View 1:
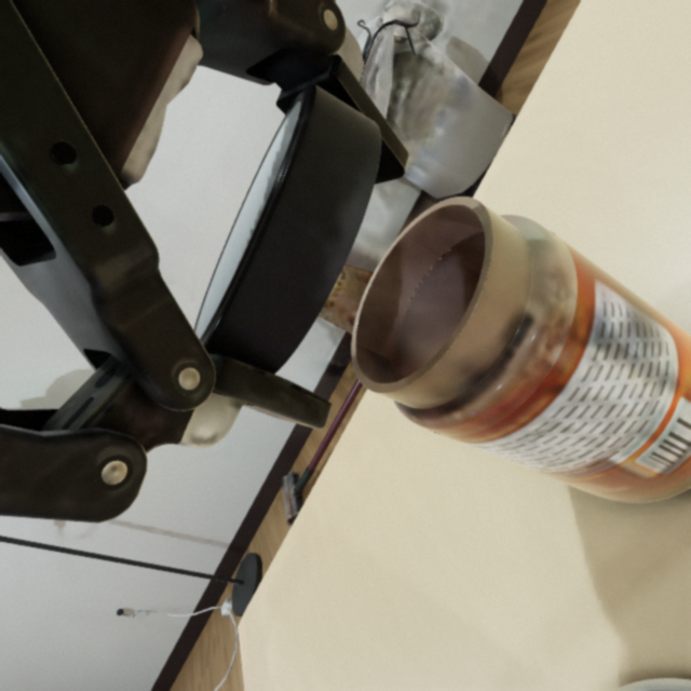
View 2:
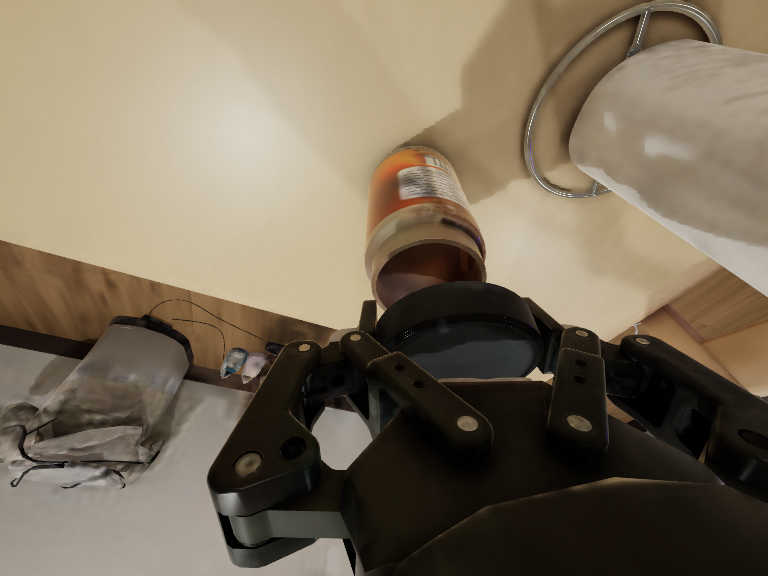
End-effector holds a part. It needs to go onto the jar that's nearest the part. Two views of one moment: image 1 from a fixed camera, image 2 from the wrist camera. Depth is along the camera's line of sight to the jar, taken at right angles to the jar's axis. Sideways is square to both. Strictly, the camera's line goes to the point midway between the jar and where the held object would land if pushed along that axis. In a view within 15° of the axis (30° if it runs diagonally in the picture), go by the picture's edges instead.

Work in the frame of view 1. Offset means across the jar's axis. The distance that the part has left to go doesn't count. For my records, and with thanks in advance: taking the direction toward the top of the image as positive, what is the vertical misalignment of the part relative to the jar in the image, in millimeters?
-5 mm
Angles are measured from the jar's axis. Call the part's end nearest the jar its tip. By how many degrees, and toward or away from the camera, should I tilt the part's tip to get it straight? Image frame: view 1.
2.5 degrees, away from the camera.
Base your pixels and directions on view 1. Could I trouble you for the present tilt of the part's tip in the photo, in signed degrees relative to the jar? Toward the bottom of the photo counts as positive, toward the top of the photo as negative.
-1.7°
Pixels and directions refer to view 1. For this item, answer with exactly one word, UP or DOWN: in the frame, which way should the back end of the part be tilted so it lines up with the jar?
UP
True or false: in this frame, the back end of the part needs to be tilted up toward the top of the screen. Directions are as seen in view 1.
True
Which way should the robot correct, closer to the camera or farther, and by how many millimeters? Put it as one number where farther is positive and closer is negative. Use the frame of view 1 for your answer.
+5 mm
